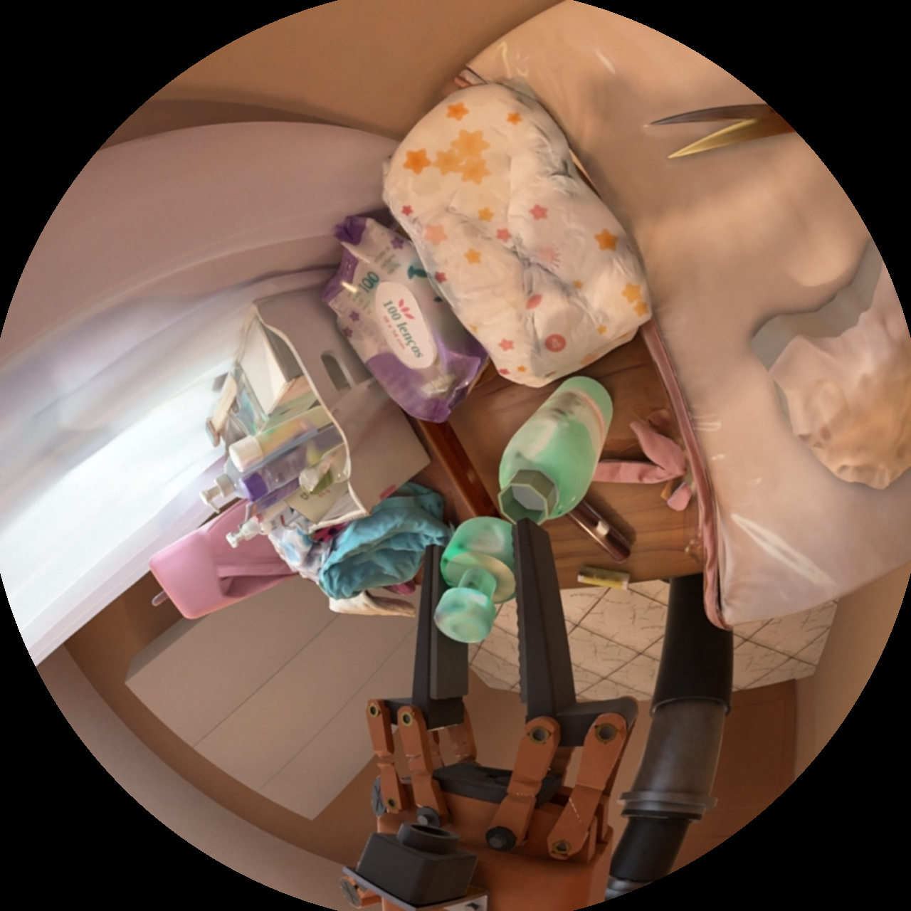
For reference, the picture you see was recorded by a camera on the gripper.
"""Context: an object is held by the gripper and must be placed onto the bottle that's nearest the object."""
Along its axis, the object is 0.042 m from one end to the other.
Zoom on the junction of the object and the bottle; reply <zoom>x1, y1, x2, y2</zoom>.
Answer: <zoom>340, 430, 610, 700</zoom>
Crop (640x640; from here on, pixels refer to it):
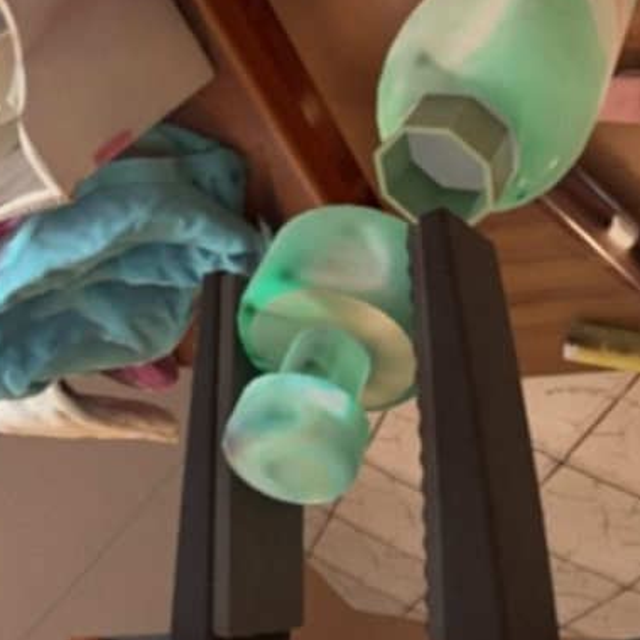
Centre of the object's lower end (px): (360, 280)
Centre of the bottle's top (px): (432, 180)
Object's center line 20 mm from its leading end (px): (328, 362)
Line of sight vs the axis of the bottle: 41°
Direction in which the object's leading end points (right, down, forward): [0.33, -0.43, 0.84]
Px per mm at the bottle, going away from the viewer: 3.6
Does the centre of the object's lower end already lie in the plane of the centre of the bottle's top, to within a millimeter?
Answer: No
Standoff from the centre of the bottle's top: 35.3 mm
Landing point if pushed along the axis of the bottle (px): (434, 172)
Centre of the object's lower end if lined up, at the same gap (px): (359, 289)
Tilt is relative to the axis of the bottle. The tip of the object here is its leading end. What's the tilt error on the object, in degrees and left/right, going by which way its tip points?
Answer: 10° left
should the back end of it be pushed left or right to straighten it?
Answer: left
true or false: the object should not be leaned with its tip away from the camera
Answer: true
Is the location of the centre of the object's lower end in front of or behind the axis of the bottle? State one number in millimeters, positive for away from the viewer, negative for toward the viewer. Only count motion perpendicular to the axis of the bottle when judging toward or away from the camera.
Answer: -2.1
